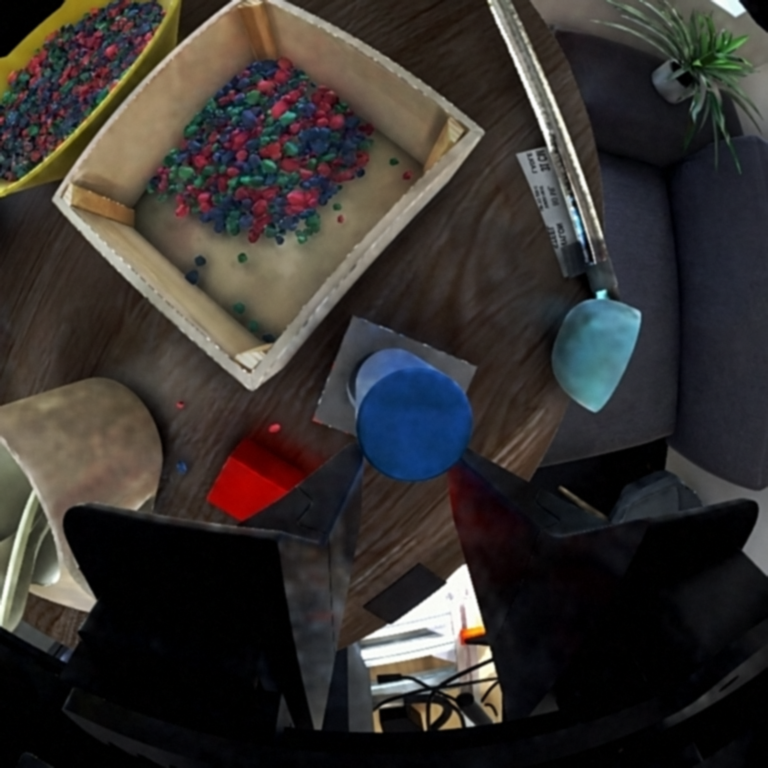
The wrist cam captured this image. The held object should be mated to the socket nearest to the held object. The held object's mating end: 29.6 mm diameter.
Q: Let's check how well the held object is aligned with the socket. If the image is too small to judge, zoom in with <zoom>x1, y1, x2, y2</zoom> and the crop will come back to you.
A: <zoom>300, 310, 460, 470</zoom>
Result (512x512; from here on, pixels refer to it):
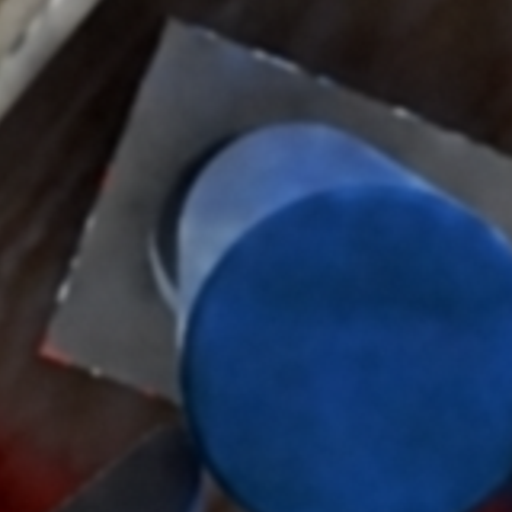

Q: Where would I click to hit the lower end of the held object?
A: (297, 241)

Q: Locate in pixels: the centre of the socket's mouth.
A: (267, 244)

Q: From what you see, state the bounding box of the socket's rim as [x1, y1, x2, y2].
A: [151, 128, 382, 356]

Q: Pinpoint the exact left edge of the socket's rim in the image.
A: (150, 246)

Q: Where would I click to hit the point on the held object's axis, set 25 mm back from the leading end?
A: (320, 282)

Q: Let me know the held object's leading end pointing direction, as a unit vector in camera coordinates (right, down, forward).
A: [-0.07, -0.16, 0.98]

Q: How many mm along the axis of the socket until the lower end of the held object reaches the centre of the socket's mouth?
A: Hard to tell from nearly end-on: probably 4 to 21 mm. A look from the side would settle it.

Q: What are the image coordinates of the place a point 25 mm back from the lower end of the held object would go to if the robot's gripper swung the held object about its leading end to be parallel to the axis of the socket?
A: (322, 284)

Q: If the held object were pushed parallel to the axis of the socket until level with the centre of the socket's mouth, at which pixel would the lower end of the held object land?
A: (290, 230)

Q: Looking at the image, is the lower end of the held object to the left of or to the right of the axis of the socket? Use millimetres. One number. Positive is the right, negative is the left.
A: 3.0

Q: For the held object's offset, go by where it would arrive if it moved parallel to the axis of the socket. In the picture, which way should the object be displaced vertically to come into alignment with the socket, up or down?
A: Down

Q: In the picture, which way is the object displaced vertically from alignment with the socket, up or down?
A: Up

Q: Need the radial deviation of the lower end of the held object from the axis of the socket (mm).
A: 3.6
